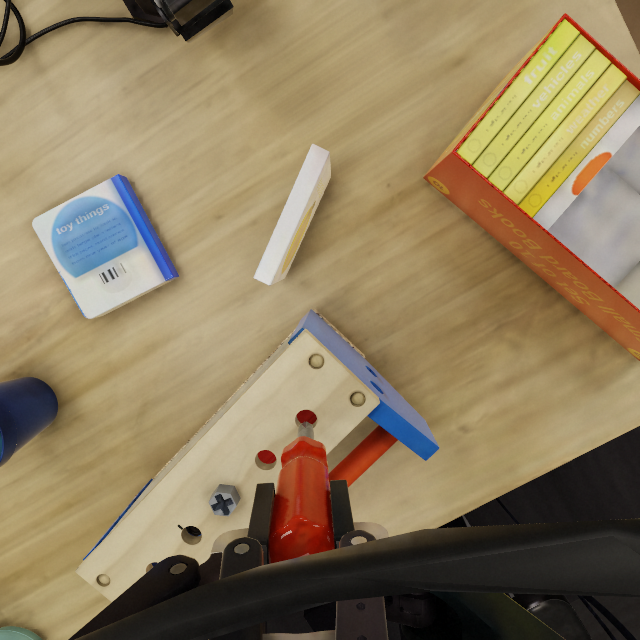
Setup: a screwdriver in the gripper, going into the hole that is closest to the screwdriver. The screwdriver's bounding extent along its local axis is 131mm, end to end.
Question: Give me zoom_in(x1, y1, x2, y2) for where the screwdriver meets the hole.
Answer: zoom_in(260, 370, 360, 470)
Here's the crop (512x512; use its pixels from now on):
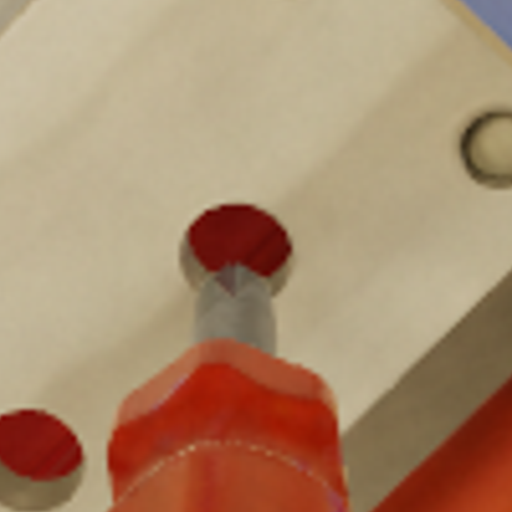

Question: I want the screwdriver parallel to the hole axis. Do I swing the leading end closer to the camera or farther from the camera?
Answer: closer

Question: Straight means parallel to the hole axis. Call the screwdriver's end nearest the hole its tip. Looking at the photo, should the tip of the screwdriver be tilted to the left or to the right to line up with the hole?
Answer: To the right.

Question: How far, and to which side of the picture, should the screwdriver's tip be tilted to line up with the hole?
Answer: 3° to the right

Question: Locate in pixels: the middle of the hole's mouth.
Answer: (236, 257)

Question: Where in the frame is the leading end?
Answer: (235, 278)

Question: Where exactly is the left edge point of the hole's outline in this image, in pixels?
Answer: (181, 247)

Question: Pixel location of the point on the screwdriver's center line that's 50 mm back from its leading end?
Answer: (230, 443)

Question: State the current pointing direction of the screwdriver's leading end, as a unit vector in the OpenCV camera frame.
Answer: [-0.02, -0.10, 0.99]

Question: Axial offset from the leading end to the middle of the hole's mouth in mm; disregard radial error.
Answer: 9 mm

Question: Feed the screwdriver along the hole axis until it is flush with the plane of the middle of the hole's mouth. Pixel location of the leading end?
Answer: (240, 250)

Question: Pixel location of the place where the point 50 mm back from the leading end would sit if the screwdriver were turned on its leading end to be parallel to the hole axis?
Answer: (200, 466)

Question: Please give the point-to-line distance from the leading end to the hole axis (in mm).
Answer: 1 mm
